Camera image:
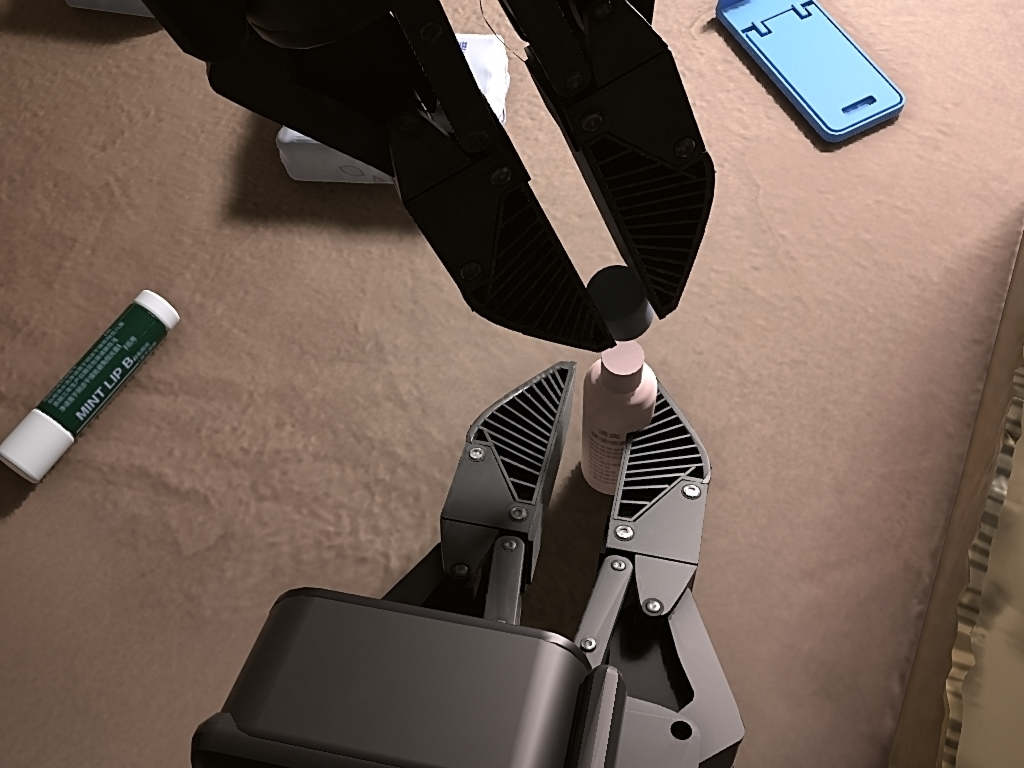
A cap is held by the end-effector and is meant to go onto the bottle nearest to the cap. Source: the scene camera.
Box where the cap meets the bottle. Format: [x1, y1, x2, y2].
[520, 240, 670, 390]
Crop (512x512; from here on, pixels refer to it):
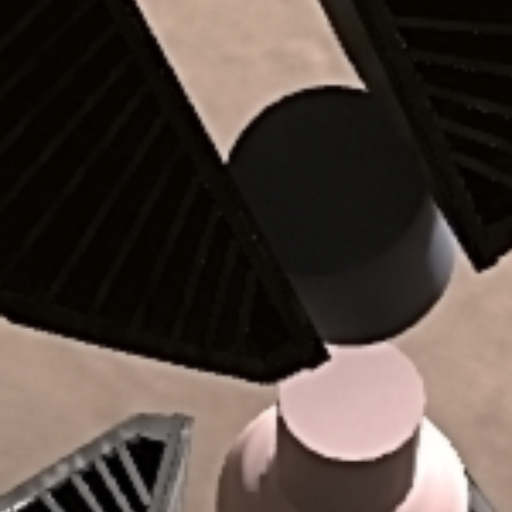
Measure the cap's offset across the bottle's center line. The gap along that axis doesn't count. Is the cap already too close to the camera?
No
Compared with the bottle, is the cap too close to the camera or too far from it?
Too far
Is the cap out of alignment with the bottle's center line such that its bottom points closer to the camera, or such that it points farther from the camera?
farther
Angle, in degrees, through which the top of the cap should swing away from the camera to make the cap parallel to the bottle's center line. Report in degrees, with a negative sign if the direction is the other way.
8
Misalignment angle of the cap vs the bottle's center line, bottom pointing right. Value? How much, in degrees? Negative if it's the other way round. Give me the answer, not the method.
13
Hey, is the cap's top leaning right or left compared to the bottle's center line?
left
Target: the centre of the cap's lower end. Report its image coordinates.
(359, 260)
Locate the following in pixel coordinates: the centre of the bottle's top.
(351, 396)
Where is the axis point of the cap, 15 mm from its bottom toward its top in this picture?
(321, 173)
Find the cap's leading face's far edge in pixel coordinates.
(364, 169)
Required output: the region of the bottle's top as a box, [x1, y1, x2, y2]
[279, 334, 424, 459]
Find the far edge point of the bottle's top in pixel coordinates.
(356, 333)
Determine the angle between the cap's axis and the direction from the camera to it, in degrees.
27°
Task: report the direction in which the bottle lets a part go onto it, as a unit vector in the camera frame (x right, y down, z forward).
[0.04, 0.48, 0.88]
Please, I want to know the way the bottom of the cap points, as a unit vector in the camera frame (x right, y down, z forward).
[0.27, 0.36, 0.89]
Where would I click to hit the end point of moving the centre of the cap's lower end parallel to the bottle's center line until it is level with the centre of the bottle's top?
(351, 355)
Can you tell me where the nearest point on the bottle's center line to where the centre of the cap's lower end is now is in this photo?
(359, 302)
